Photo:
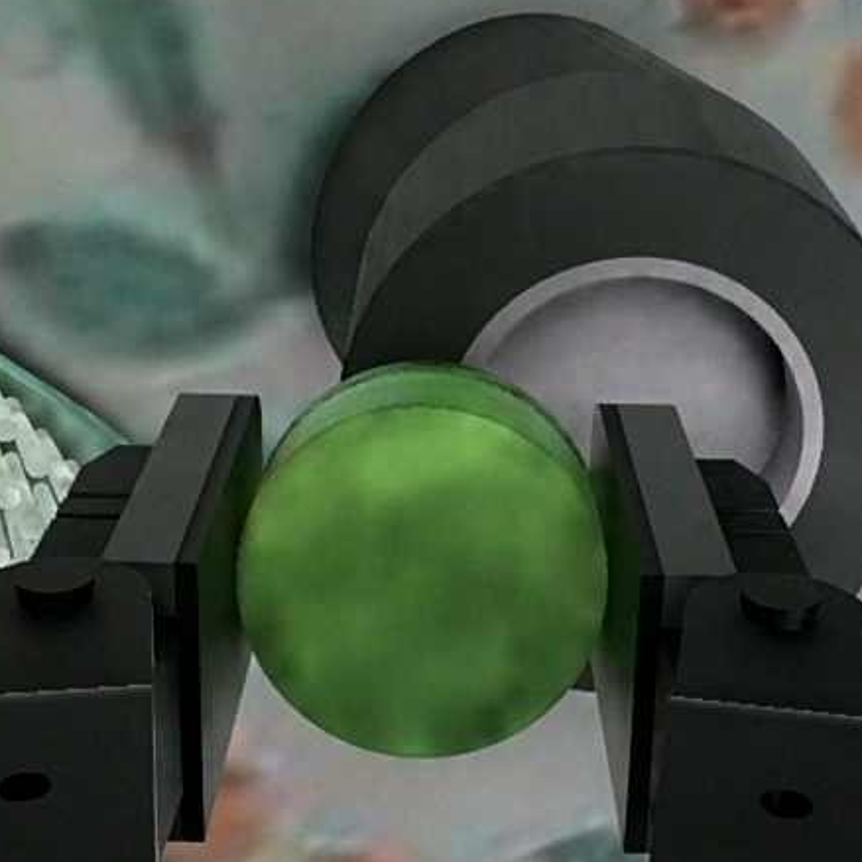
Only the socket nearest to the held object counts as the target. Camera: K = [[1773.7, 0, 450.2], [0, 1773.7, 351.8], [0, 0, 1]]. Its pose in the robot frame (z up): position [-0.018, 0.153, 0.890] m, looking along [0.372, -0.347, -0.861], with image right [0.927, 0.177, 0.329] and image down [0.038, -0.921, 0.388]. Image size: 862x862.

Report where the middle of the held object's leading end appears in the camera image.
(426, 528)

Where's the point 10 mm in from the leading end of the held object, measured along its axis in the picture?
(423, 562)

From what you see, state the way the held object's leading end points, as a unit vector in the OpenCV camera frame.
[0.01, -0.18, 0.98]

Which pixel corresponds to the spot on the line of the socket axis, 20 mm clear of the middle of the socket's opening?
(653, 531)

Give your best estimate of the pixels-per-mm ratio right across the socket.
10.5

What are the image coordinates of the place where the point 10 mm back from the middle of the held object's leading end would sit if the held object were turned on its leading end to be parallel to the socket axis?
(423, 582)

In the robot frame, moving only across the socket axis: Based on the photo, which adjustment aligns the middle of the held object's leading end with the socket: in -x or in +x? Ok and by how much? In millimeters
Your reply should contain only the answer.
+x, 17.6 mm

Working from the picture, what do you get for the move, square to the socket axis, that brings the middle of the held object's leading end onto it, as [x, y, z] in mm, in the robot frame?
[17.6, 5.8, 6.4]

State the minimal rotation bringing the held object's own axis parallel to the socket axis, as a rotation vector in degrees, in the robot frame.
[9, 2, 3]

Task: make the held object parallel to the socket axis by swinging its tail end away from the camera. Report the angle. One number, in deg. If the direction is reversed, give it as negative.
10

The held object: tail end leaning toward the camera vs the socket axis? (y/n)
Yes

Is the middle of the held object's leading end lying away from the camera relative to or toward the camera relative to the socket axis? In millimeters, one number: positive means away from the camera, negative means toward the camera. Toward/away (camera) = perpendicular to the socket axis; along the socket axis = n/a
0.5
